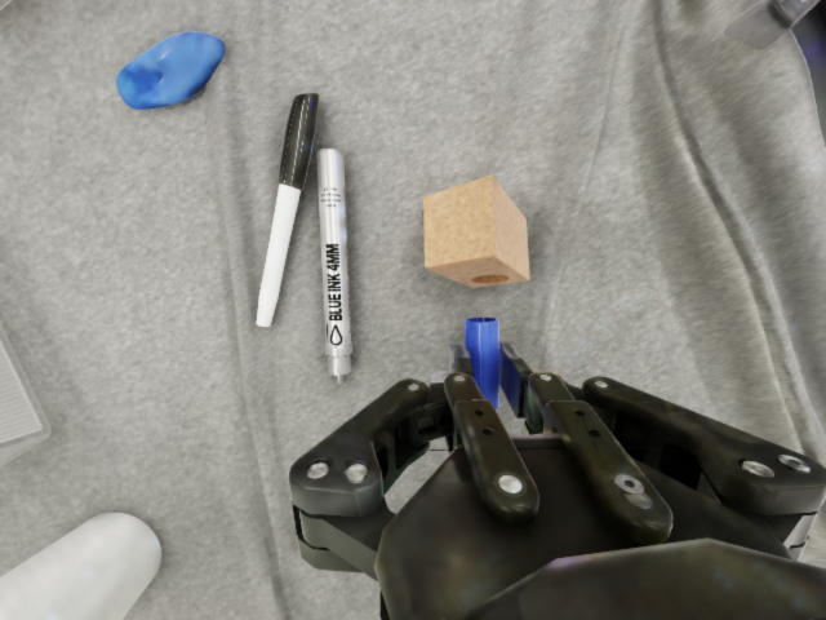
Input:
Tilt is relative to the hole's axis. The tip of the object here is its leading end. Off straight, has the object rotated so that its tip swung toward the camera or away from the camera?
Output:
Toward the camera
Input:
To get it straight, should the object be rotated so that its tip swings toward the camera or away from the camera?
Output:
Away from the camera
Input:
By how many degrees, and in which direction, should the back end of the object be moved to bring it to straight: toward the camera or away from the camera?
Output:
14°, toward the camera
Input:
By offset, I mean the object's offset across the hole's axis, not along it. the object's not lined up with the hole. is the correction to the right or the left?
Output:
to the right
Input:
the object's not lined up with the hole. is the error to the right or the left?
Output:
to the left
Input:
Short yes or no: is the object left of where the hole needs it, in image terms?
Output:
Yes
